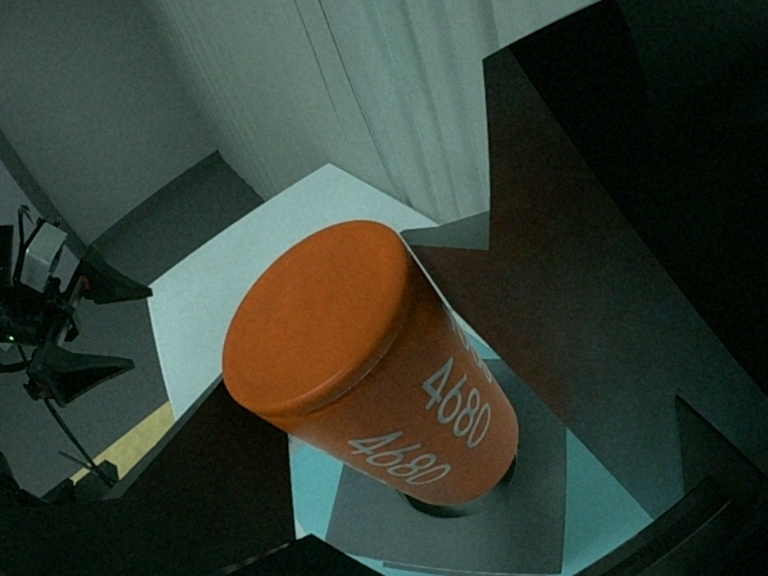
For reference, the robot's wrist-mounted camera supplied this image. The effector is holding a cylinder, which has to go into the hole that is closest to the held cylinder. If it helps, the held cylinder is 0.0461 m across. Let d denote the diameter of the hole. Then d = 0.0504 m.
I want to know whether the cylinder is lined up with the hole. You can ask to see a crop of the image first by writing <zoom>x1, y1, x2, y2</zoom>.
<zoom>250, 216, 610, 576</zoom>
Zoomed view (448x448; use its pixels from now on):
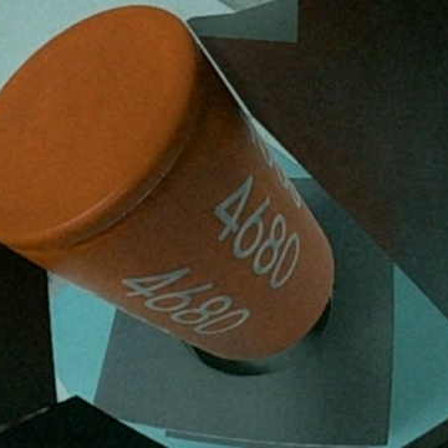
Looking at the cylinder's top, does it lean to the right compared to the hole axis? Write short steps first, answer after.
Bottom at [251, 279]
50 mm back along its center line: [158, 196]
If it were straight, that would be at [216, 188]
The difference has a component of 57.9 px to the left
At about 5.23 px/mm, that's 57.9 / 5.23 = 11.1 mm
Its top leans asin(11.1 / 50) = 13° that way, so its bottom points to the right
So: no
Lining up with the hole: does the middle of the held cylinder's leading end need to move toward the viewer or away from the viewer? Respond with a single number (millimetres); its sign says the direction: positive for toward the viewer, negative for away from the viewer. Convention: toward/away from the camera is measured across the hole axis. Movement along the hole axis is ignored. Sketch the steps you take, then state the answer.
Bottom at [251, 279], hole at [251, 298]
Gap along the axis ≈ 23.6 mm
Pushed straight in, it lands at [261, 303]
Its miss has a component of 8.6 px toward the viewer
Scale that way ≈ 2.91 px/mm
Offset = 8.6 / 2.91 = 3.0 mm
So: -3.0
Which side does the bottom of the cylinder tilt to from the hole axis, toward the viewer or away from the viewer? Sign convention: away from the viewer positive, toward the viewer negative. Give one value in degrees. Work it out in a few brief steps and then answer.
Bottom at [251, 279]
50 mm back along its center line: [158, 196]
If it were straight, that would be at [216, 188]
The difference has a component of 18.4 px away from the viewer
At about 4.34 px/mm, that's 18.4 / 4.34 = 4.2 mm
Its top leans asin(4.2 / 50) = 5° that way, so its bottom points toward the viewer
So: -5
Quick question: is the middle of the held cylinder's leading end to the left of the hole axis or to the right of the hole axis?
right
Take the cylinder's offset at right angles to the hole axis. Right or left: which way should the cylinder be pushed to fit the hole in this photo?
It should be pushed to the left.
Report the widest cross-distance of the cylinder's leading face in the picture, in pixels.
168
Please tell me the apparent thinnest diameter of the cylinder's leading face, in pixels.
144
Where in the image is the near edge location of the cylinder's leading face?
[280, 353]
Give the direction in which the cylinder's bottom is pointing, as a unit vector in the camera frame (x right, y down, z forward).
[0.49, 0.61, 0.62]
